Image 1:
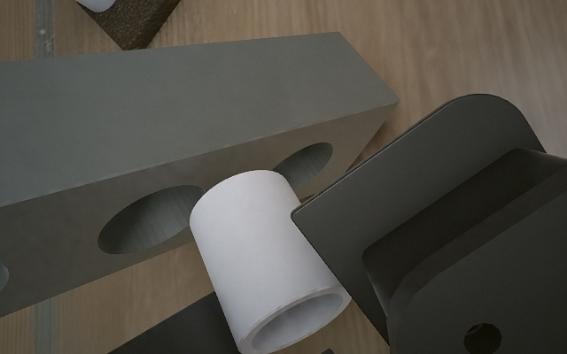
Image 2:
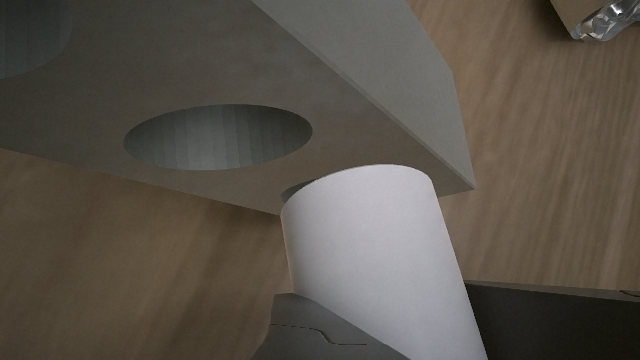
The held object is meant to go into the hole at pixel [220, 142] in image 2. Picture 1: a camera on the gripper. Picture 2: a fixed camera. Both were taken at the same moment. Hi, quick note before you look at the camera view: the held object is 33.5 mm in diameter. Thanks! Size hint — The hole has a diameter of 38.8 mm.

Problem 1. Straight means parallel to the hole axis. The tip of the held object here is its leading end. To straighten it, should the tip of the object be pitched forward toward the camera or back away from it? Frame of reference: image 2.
The tip should be pitched forward toward the camera.
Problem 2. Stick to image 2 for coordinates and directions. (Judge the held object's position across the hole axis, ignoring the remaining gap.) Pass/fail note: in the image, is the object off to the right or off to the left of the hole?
Off to the right
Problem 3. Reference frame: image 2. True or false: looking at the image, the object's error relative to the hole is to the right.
True
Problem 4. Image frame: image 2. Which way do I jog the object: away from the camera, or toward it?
toward
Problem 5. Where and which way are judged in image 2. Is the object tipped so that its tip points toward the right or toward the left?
Its tip points toward the left.
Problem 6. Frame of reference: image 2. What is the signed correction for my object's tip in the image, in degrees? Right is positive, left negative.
3°
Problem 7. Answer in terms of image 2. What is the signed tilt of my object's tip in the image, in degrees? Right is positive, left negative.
-3°
